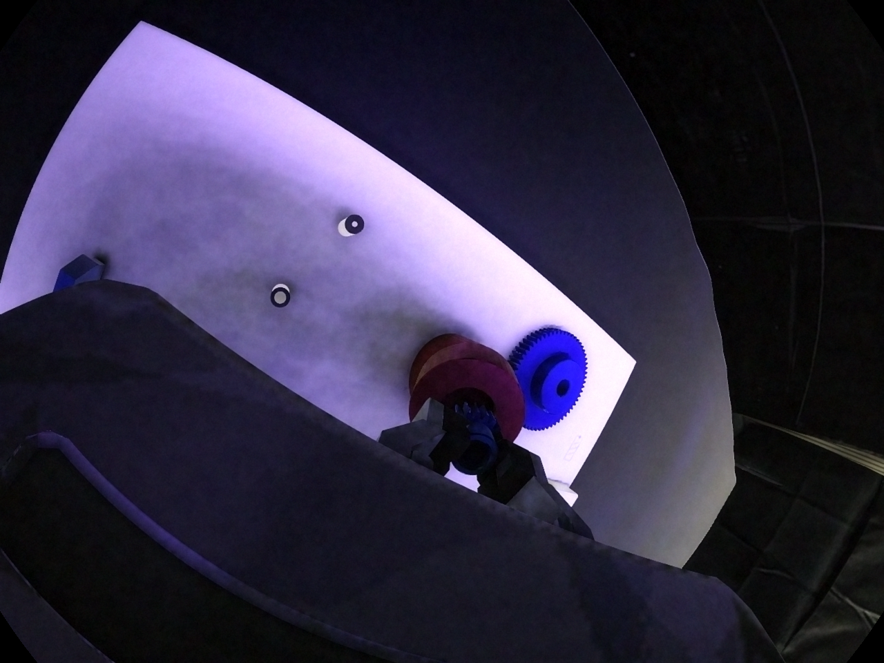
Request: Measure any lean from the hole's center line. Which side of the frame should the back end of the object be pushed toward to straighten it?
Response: Left

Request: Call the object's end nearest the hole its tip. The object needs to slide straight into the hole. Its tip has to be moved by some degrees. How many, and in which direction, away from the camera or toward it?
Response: 4 degrees, toward the camera.

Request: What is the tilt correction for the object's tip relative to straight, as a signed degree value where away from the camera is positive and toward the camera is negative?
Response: -4°
